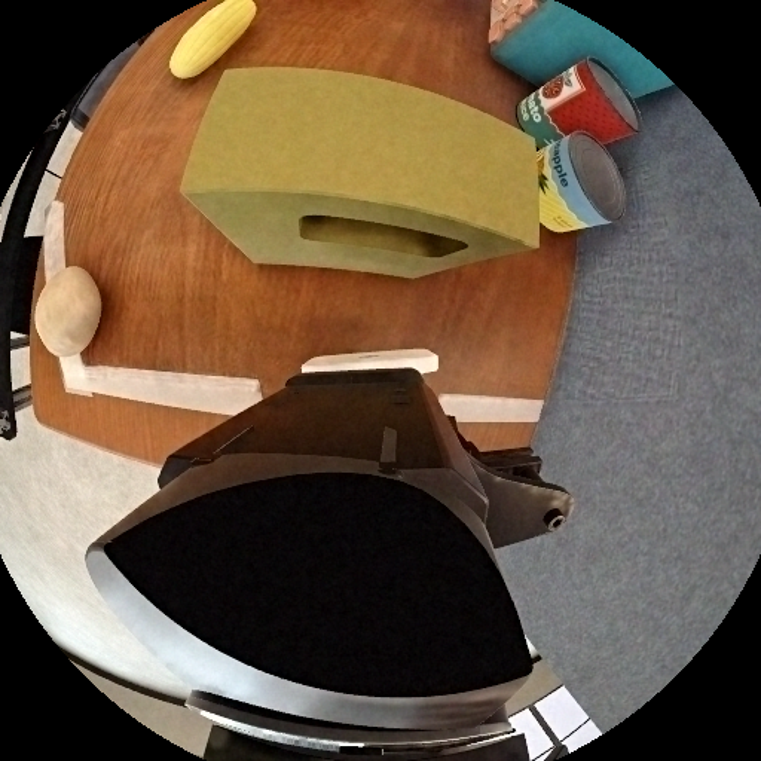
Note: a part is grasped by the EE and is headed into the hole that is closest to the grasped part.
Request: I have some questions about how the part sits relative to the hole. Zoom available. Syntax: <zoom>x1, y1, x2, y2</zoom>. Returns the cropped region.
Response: <zoom>210, 180, 520, 490</zoom>
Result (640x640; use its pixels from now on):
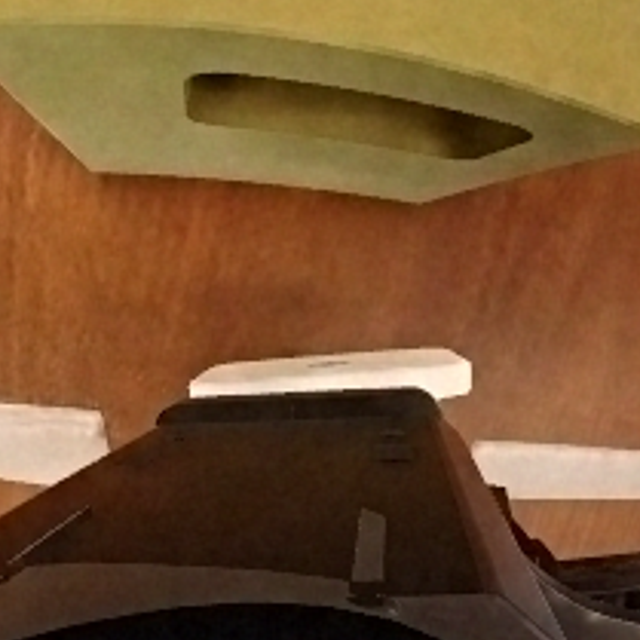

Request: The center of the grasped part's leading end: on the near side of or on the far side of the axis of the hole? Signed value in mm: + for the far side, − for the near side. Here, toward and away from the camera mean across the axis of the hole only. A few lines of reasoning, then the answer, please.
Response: Leading end at (328, 363), hole at (353, 120)
Gap along the axis ≈ 38.1 mm
Pushed straight in, it lands at (349, 151)
Its miss has a component of 31.0 px to the far side
Scale that way ≈ 1.52 px/mm
Offset = 31.0 / 1.52 = 20.4 mm
So: 20.4

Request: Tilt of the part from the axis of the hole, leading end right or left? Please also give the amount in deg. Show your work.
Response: Leading end at (328, 363)
10 mm back along its center line: (333, 417)
If it were straight, that would be at (323, 417)
The difference has a component of 9.3 px right
At about 5.52 px/mm, that's 9.3 / 5.52 = 1.7 mm
Its back end leans asin(1.7 / 10) = 10° that way, so its leading end points left
So: 10° left

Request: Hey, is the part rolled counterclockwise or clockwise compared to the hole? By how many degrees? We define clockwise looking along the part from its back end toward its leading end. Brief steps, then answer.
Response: Across its leading end, its midline runs from (198, 374) to (459, 353)
Matched to the hole, that would run from (195, 378) to (451, 351)
So it's rolled about 12° counterclockwise
So: 12° counterclockwise

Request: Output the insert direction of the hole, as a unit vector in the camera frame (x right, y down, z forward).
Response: [0.10, -0.97, -0.21]

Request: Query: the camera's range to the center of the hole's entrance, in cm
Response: 8.8 cm

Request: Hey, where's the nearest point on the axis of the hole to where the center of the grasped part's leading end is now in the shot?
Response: (327, 381)

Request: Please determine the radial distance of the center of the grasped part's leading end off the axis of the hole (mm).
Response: 20.3
